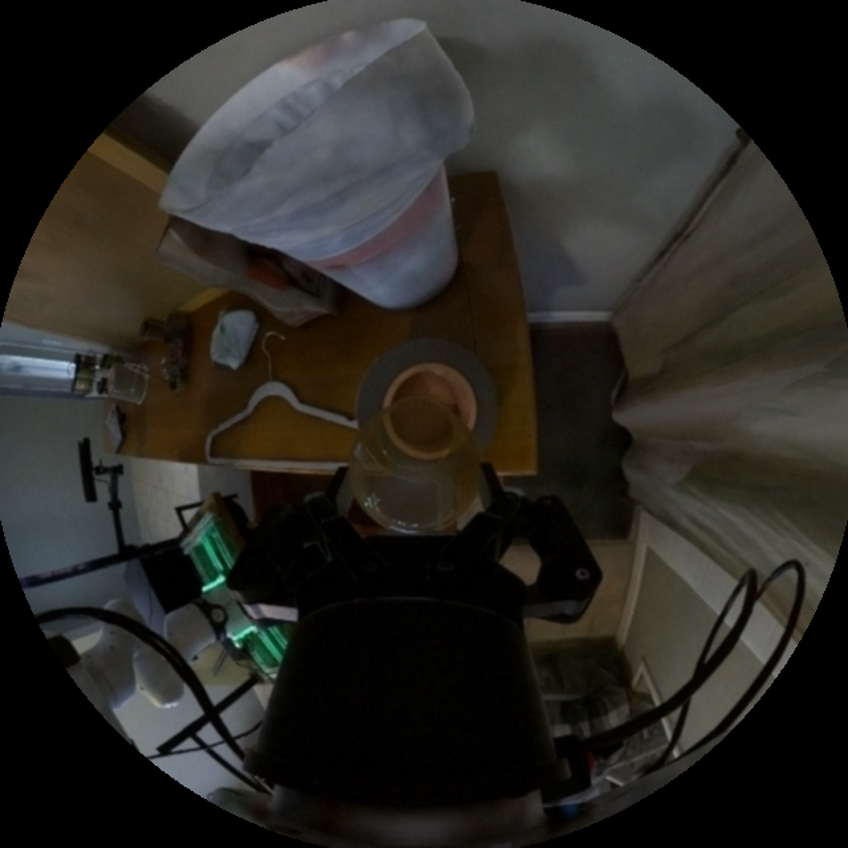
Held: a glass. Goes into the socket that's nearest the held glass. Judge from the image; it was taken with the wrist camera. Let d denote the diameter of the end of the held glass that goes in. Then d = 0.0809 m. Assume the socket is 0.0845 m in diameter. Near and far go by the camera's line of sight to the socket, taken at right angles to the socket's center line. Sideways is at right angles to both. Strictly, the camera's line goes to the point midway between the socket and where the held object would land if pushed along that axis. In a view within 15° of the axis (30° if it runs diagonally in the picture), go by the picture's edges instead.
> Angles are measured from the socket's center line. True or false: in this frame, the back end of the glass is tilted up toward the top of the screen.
False
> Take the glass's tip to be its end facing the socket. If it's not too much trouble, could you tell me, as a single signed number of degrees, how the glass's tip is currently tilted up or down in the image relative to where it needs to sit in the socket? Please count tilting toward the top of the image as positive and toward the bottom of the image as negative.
+15°
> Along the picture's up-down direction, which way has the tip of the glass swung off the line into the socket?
Upward
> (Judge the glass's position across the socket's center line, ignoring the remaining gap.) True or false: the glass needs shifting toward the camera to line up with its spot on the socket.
False
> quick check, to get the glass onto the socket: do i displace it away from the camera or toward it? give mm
away from the camera, 12.7 mm
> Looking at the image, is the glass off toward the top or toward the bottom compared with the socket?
It's off toward the bottom of the image.
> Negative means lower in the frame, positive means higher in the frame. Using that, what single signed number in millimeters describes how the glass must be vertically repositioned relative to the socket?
+25.4 mm
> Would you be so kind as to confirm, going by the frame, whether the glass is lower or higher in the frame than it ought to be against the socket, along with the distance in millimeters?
Lower, 25.4 mm
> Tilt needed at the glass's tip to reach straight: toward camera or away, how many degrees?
Toward, 7°
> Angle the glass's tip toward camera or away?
toward
